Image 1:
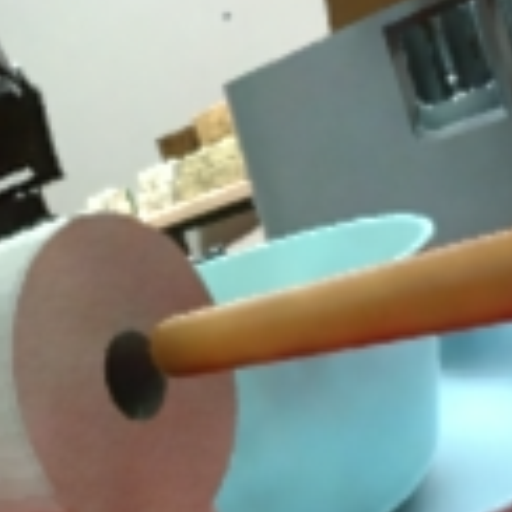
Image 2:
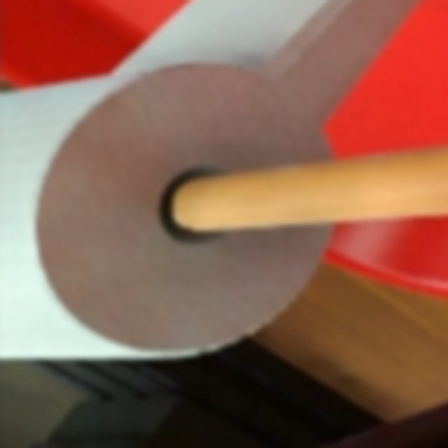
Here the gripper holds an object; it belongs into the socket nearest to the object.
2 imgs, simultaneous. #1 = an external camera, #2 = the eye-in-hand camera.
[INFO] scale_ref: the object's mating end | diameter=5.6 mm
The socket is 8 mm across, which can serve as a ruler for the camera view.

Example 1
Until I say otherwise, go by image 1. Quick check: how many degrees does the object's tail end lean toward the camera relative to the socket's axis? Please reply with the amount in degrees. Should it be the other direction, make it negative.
0

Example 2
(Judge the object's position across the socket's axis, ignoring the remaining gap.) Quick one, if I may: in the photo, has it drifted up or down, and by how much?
Up, 1.5 mm

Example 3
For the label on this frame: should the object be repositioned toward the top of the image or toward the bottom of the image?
Bottom

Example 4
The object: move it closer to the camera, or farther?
Closer
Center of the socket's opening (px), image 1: (136, 375)
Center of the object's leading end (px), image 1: (164, 351)
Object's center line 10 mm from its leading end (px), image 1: (267, 329)
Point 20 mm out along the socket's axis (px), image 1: (354, 329)
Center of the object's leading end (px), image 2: (195, 204)
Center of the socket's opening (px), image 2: (201, 205)
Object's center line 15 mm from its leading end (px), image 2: (290, 194)
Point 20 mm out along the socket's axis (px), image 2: (326, 194)
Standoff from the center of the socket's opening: 2.4 mm
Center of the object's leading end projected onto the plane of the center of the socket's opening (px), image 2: (180, 205)
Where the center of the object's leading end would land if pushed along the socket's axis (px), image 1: (142, 356)
